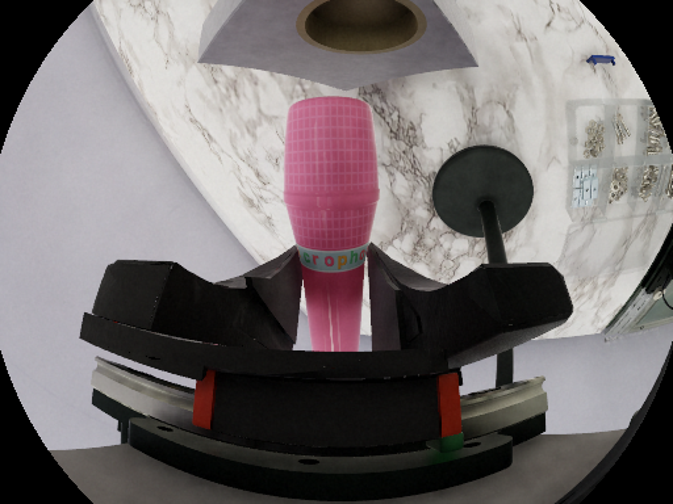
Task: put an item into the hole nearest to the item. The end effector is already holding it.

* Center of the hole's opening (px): [361, 27]
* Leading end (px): [329, 104]
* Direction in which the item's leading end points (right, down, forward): [-0.02, -0.92, -0.38]
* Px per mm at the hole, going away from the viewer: 1.3
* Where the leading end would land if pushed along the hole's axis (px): [328, 58]
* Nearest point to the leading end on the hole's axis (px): [364, 81]
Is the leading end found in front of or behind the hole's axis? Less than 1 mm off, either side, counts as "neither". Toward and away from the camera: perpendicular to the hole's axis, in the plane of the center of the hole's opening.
Behind
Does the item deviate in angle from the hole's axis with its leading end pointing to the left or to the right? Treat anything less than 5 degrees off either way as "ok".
ok
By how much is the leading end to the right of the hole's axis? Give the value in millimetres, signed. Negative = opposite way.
-14.8
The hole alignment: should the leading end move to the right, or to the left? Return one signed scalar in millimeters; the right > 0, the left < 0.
14.8
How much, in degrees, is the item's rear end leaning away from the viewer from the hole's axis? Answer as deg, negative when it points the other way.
4
